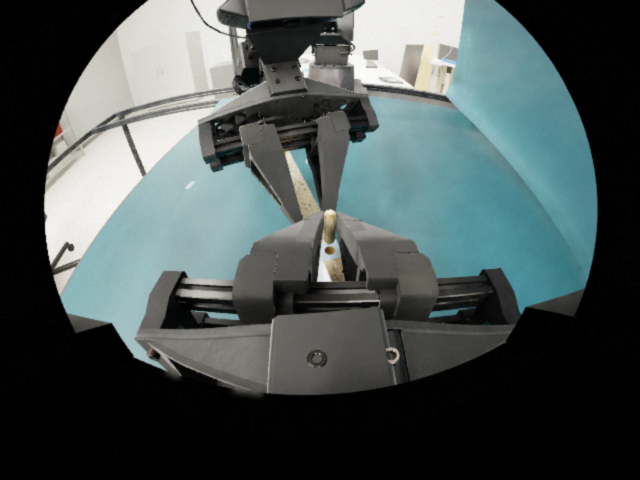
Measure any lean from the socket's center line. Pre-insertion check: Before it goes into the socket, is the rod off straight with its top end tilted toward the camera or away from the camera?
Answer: Its top end is tilted 7.0° away from the camera.
